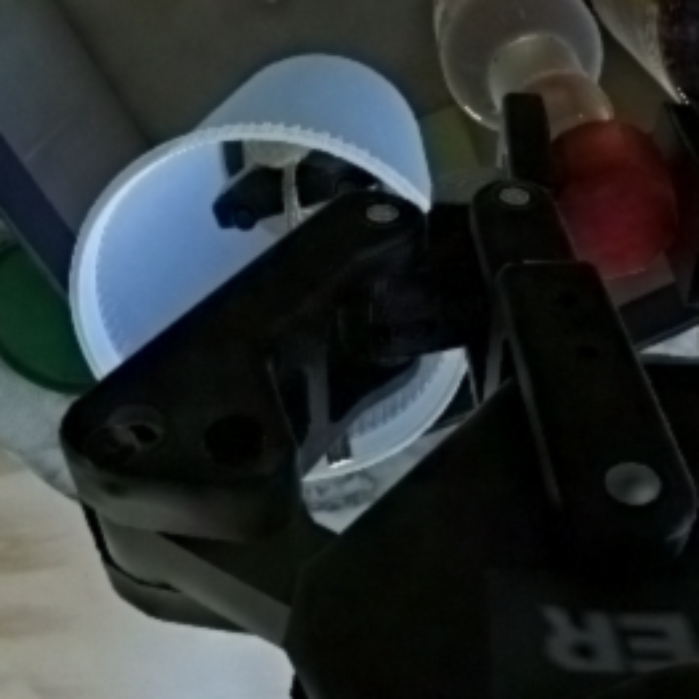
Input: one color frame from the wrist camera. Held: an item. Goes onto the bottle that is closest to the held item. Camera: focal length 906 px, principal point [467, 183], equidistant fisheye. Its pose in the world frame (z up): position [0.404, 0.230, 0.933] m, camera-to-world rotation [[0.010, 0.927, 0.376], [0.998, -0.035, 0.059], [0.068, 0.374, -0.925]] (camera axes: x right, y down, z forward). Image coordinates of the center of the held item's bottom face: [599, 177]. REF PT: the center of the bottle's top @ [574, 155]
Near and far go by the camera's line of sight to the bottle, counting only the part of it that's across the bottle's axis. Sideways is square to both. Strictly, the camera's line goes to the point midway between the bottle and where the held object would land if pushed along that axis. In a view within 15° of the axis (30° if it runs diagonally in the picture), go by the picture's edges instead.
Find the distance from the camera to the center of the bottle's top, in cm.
19.5 cm
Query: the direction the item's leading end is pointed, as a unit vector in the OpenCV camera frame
[-0.02, -0.58, 0.81]
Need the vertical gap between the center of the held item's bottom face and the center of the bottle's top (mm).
29.8
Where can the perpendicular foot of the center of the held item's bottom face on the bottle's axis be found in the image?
[602, 210]
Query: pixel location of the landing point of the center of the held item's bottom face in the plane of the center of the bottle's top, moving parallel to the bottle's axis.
[570, 125]
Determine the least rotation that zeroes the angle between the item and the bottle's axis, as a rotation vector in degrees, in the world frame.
[-3, -14, 0]
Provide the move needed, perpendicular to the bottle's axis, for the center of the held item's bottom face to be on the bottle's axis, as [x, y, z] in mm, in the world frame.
[6.7, 1.0, 0.0]
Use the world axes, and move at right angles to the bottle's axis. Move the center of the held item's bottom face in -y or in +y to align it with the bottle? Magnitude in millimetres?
1.0 mm +y
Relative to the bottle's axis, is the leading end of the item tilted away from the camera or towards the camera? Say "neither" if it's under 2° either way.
Towards
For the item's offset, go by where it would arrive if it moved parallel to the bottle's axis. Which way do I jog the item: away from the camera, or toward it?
away
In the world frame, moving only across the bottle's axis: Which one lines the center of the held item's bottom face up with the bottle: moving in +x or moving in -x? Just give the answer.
+x
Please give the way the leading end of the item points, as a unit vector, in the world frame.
[-0.24, 0.05, -0.97]
